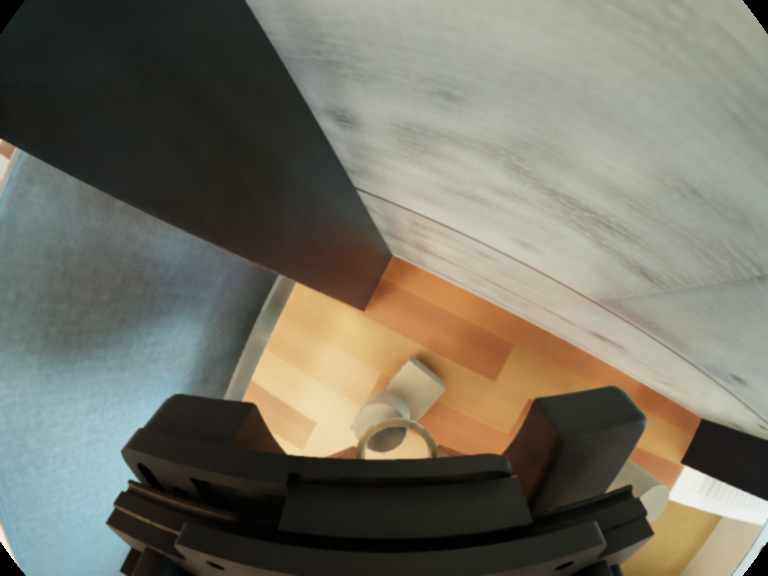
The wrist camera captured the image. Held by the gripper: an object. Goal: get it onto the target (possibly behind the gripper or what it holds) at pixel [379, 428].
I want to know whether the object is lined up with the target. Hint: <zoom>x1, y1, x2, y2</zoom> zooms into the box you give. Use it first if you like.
<zoom>310, 350, 490, 530</zoom>
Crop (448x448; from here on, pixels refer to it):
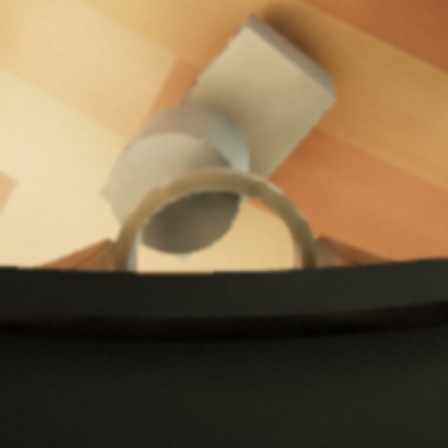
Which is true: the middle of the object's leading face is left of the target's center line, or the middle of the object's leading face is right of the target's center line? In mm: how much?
Right, 13.1 mm
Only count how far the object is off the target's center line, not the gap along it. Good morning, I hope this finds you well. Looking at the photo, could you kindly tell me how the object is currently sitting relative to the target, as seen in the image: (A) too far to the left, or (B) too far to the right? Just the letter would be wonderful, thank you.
B
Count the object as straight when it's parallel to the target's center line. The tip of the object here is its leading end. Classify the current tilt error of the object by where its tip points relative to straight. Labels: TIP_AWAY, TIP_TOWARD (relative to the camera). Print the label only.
TIP_AWAY
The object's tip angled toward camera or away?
away
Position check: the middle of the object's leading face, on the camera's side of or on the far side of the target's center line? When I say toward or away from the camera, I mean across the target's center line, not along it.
Far side
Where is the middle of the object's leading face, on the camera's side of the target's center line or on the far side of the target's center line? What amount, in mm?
Far side, 8.8 mm
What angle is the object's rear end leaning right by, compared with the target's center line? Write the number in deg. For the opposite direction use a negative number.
1
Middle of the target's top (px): [173, 195]
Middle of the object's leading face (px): [215, 259]
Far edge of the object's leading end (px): [184, 342]
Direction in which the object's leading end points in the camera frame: [0.04, 0.34, 0.94]
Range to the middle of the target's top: 17.4 cm
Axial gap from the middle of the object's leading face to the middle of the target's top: 5.4 mm
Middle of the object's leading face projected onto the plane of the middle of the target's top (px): [218, 249]
